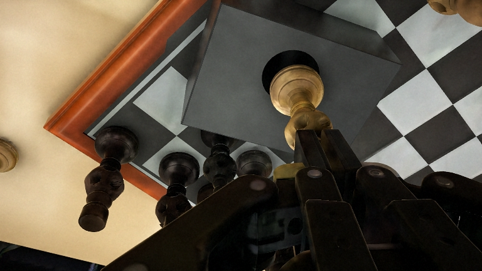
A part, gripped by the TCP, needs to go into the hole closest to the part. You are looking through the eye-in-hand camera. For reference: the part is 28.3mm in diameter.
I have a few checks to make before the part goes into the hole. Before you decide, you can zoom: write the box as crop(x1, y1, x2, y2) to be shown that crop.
crop(220, 10, 360, 150)
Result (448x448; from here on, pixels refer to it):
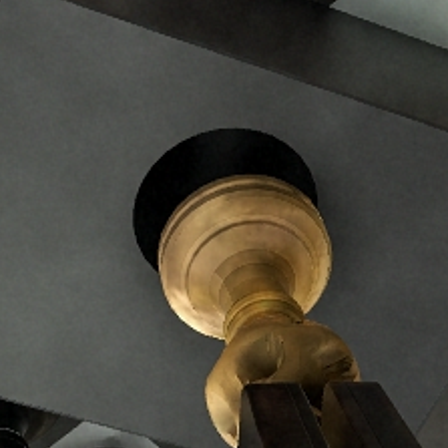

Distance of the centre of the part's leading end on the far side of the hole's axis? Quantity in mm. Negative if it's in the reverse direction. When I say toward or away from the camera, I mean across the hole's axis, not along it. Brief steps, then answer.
Leading end at (240, 249), hole at (225, 214)
Gap along the axis ≈ 0.7 mm
Pushed straight in, it lands at (240, 247)
Its miss has a component of 36.0 px to the far side
Scale that way ≈ 5.17 px/mm
Offset = 36.0 / 5.17 = 7.0 mm
Answer: 7.0

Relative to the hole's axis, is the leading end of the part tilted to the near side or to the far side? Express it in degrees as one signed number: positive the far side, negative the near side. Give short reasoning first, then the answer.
If it were straight, the part would be seen about 31° from end-on
It's seen about 29° from end-on
Its rear end leans 31 - 29 = 2° to the near side, so its leading end points to the far side
Answer: 2

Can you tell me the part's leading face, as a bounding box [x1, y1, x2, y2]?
[157, 172, 324, 320]

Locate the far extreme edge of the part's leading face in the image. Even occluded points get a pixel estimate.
(260, 317)

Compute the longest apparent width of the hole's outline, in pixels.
187 px

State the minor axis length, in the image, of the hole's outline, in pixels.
161 px

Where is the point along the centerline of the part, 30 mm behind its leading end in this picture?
(270, 343)

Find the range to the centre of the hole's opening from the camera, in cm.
21.8 cm

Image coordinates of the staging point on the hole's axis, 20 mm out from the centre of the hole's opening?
(243, 275)

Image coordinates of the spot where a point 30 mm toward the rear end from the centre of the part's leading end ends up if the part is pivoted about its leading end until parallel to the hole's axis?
(270, 348)
